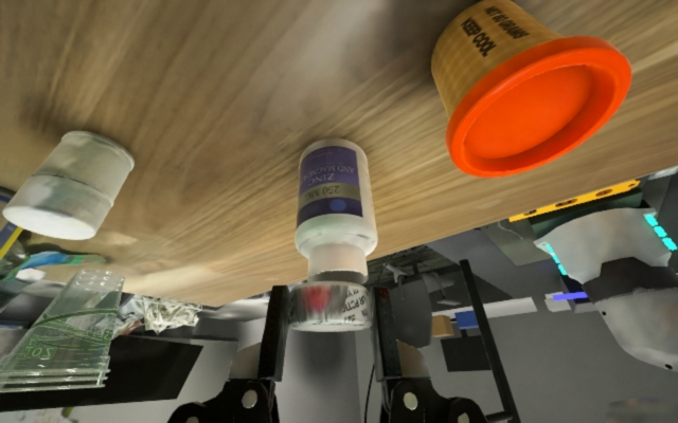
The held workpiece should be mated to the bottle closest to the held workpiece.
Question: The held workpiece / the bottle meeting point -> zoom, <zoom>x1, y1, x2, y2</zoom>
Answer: <zoom>240, 220, 400, 380</zoom>
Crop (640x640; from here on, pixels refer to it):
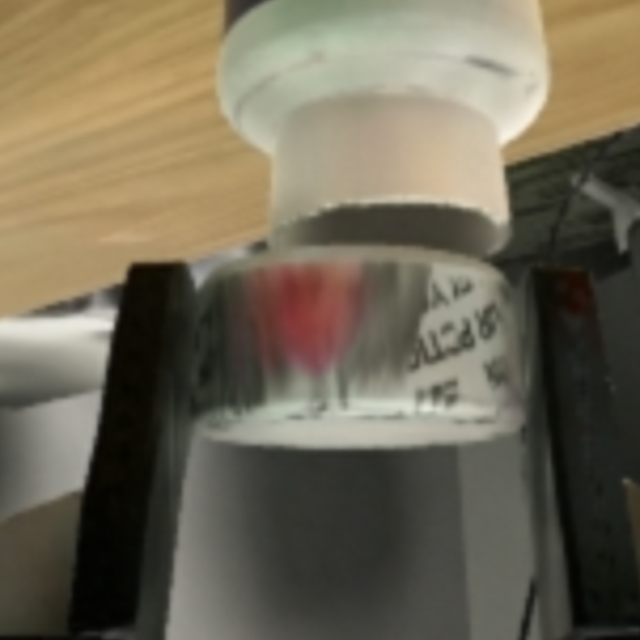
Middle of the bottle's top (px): (390, 242)
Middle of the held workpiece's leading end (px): (354, 279)
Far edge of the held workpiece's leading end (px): (357, 308)
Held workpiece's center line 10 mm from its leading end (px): (354, 364)
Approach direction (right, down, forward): [-0.04, -0.84, 0.55]
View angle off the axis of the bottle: 72.4 degrees
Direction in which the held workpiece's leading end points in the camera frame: [-0.02, -0.87, 0.49]
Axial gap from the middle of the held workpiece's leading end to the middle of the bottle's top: 0.4 cm
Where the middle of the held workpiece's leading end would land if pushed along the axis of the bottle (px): (353, 246)
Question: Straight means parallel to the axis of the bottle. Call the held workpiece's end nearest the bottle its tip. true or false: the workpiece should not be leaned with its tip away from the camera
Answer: false
